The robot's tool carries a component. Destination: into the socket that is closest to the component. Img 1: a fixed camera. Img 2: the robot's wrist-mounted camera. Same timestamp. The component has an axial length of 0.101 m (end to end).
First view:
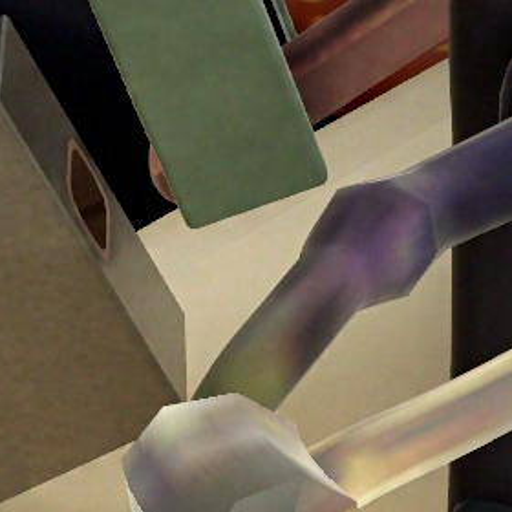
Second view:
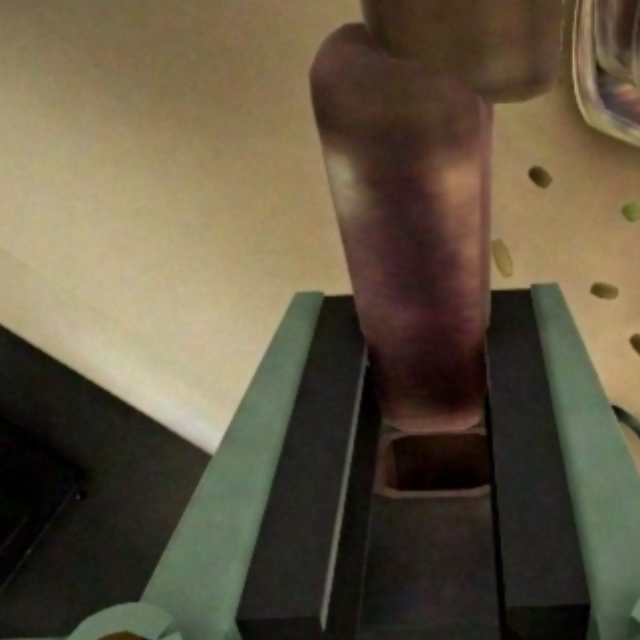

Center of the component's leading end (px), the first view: [157, 179]
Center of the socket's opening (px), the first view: [88, 198]
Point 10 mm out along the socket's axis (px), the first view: [144, 171]
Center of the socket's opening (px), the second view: [440, 461]
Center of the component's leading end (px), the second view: [438, 413]
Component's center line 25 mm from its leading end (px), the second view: [428, 329]
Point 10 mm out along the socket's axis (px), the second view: [438, 428]
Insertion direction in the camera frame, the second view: [0.00, 0.78, 0.62]
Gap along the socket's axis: 11 mm
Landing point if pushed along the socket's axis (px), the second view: [440, 451]
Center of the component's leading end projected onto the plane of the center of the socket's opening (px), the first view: [95, 209]

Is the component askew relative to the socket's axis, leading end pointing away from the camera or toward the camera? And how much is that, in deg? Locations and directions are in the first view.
1.6° away

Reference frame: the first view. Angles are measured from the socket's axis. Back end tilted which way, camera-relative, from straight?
Toward the camera.

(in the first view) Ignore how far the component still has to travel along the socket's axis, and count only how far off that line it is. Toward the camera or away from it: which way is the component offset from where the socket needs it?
Away

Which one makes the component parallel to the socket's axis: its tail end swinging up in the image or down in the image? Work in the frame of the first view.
Down

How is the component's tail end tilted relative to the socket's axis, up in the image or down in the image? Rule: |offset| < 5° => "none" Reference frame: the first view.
Up

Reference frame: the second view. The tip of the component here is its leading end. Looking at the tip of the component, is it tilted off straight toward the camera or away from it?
Away
